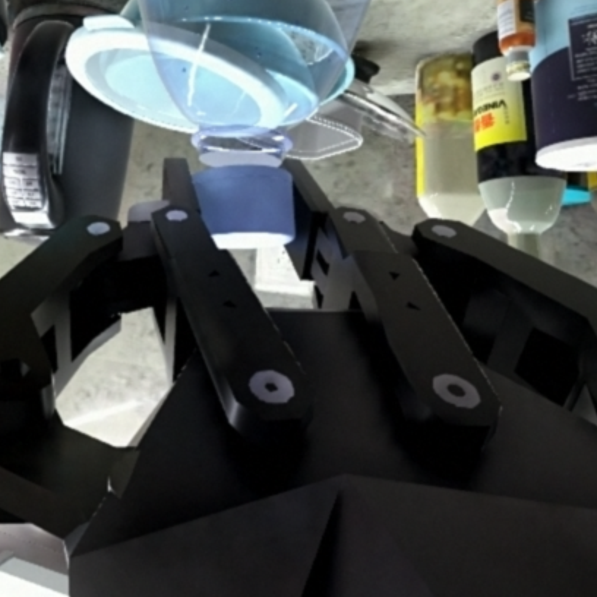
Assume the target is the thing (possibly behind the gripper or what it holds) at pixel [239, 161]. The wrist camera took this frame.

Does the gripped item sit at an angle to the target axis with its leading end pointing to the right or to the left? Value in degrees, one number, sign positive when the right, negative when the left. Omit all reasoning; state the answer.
-6

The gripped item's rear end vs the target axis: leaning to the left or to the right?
Right

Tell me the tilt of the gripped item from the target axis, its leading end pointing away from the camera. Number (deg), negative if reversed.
3

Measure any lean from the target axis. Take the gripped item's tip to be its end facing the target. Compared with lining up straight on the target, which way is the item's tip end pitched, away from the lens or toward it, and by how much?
Away from the lens, 3°
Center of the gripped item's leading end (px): [238, 179]
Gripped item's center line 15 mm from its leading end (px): [241, 229]
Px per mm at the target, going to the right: 3.3

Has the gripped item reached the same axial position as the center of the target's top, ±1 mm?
No
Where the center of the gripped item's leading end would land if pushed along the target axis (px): [240, 158]
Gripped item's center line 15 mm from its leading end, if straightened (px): [236, 229]
